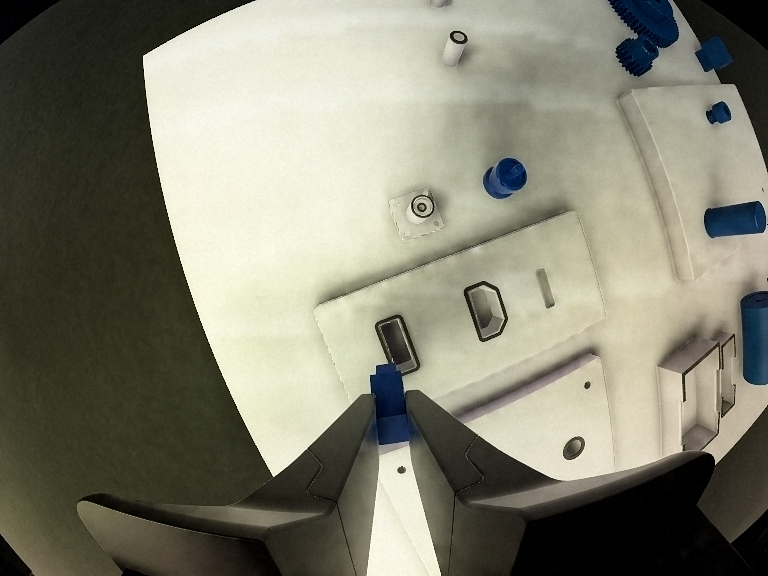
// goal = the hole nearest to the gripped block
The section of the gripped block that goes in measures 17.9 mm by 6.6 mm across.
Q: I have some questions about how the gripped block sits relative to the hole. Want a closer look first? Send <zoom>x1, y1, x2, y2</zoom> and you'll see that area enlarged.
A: <zoom>300, 280, 480, 460</zoom>
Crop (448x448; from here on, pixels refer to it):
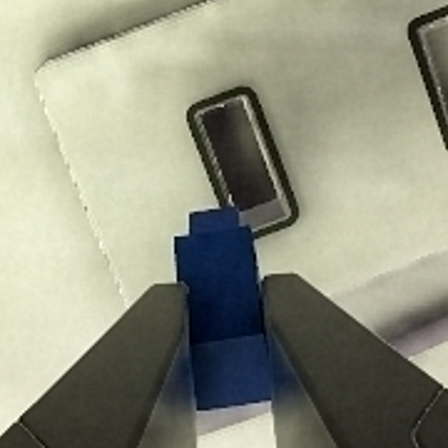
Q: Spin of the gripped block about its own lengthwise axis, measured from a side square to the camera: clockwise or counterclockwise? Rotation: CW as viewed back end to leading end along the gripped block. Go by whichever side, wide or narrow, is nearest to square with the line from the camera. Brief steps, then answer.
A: Across its leading end, its midline runs from [201, 270] to [248, 262]
Square to the camera, that would run from [200, 267] to [248, 265]
So it's rolled about 7° counterclockwise
Final answer: Counterclockwise
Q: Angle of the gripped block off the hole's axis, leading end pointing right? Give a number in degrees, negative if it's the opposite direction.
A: 5
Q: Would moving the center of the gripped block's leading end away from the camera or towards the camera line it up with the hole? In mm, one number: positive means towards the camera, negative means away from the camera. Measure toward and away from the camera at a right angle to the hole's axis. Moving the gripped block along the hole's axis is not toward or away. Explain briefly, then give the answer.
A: Leading end at [224, 266], hole at [243, 165]
Gap along the axis ≈ 12.9 mm
Pushed straight in, it lands at [218, 239]
Its miss has a component of 63.3 px away from the camera
Scale that way ≈ 6.37 px/mm
Offset = 63.3 / 6.37 = 9.9 mm
Final answer: 9.9
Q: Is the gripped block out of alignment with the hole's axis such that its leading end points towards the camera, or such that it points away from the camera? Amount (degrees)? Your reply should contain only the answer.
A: Towards, 9 degrees
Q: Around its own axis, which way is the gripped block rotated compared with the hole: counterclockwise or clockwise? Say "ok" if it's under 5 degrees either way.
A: Clockwise
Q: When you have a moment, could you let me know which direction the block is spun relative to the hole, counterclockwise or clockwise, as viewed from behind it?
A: Clockwise
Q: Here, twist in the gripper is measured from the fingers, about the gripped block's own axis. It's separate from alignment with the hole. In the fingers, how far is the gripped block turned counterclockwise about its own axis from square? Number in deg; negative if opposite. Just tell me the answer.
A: 6
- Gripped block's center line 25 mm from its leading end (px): [229, 370]
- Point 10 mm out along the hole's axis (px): [250, 180]
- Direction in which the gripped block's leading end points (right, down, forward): [-0.01, -0.21, 0.98]
